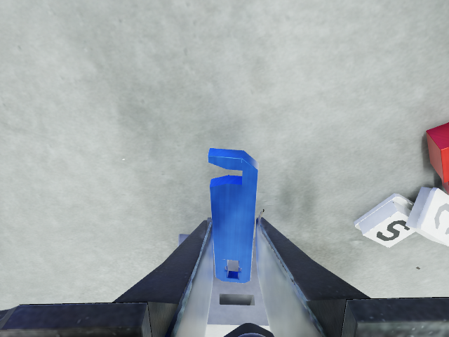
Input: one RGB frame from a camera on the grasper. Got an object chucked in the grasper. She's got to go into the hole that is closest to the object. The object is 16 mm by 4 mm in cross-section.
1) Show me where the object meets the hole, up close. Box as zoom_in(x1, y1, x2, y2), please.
zoom_in(160, 187, 310, 337)
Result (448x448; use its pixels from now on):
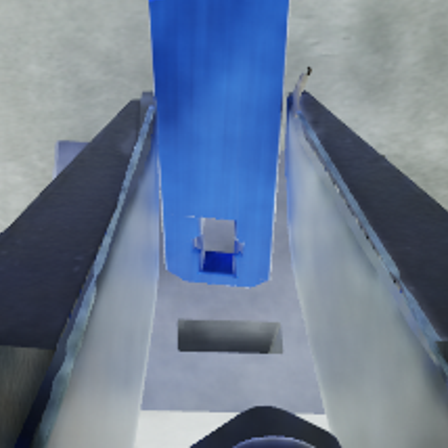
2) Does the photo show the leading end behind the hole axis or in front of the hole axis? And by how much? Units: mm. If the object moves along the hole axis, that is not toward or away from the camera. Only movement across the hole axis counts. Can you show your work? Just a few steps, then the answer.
Leading end at [218, 273], hole at [230, 336]
Gap along the axis ≈ 19.4 mm
Pushed straight in, it lands at [204, 335]
Its miss has a component of 6.2 px toward the viewer
Scale that way ≈ 5.57 px/mm
Offset = 6.2 / 5.57 = 1.1 mm
Answer: In front, 1.1 mm
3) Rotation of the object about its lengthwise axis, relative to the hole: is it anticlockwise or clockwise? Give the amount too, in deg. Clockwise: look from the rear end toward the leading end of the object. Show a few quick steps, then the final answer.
Across its leading end, its midline runs from [177, 269] to [260, 278]
Matched to the hole, that would run from [176, 275] to [260, 272]
So it's rolled about 9° clockwise
Answer: Clockwise, 9 deg
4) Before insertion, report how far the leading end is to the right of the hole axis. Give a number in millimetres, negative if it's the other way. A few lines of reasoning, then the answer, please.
Leading end at [218, 273], hole at [230, 336]
Gap along the axis ≈ 19.4 mm
Pushed straight in, it lands at [204, 335]
Its miss has a component of 25.1 px to the left
Scale that way ≈ 6.03 px/mm
Offset = 25.1 / 6.03 = 4.2 mm
Answer: -4.2
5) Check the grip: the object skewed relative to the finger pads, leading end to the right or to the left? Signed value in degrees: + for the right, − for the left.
0
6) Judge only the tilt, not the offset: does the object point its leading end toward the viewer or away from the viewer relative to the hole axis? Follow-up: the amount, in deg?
Away, 3 deg
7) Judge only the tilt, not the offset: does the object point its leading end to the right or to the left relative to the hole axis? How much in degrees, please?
Right, 6 deg
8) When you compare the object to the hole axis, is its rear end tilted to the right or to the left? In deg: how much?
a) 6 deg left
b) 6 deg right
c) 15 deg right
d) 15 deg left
a
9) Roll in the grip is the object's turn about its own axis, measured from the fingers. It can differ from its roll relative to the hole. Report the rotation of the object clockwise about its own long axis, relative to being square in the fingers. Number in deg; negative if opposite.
8
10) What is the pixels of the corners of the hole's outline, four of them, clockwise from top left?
[177, 319], [280, 321], [283, 354], [177, 351]
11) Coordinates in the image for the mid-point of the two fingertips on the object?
[219, 132]
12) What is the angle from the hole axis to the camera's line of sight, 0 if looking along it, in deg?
29 deg
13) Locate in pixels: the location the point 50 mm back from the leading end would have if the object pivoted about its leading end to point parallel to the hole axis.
[268, 58]
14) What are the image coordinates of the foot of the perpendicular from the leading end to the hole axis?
[246, 275]
